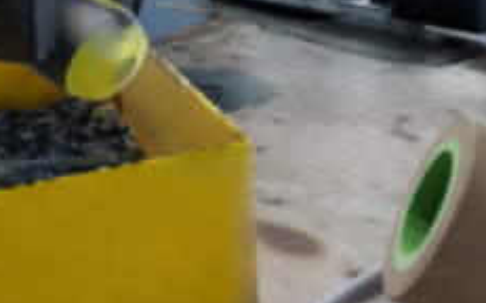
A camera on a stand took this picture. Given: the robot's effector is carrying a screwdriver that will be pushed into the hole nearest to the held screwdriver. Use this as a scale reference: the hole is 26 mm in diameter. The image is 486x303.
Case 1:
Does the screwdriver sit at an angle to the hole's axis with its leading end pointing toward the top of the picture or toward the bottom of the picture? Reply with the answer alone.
Down
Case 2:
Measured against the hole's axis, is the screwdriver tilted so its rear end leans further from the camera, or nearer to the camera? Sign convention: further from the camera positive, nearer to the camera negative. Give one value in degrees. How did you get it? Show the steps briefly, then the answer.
If it were straight, the screwdriver would be seen about 105° from end-on
It's seen about 114° from end-on
Its rear end leans 114 - 105 = 9° further from the camera, so its leading end points nearer to the camera
Final answer: 9
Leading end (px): (124, 70)
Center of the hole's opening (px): (425, 202)
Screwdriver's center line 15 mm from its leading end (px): (75, 36)
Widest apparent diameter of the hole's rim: 116 px
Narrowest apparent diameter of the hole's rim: 30 px
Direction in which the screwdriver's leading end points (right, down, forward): [0.83, 0.53, -0.16]
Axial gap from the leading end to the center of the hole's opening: 75.5 mm
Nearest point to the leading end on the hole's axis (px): (125, 61)
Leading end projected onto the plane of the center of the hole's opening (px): (419, 208)
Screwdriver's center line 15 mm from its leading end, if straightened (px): (66, 42)
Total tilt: 12 degrees
